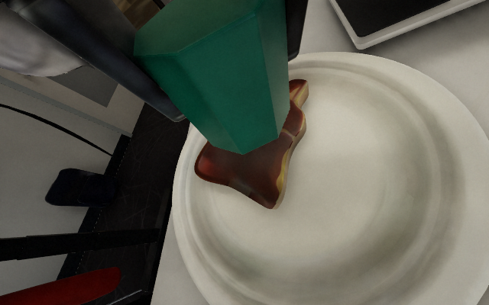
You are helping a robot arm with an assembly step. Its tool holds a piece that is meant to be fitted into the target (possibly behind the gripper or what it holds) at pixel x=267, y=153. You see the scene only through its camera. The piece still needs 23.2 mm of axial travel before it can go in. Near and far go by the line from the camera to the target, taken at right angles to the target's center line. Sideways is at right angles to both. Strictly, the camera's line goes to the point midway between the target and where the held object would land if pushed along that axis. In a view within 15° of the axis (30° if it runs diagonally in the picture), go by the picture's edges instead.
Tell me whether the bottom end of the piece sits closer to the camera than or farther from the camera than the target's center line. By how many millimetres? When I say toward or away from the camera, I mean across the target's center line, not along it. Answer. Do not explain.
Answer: Farther, 9.8 mm
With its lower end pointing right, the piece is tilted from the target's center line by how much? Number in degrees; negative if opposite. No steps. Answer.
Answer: -10
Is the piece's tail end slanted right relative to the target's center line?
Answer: Yes
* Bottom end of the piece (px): (245, 116)
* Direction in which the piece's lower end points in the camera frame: [0.29, 0.46, 0.84]
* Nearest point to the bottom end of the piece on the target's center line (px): (250, 134)
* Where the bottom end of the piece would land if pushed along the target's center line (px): (262, 138)
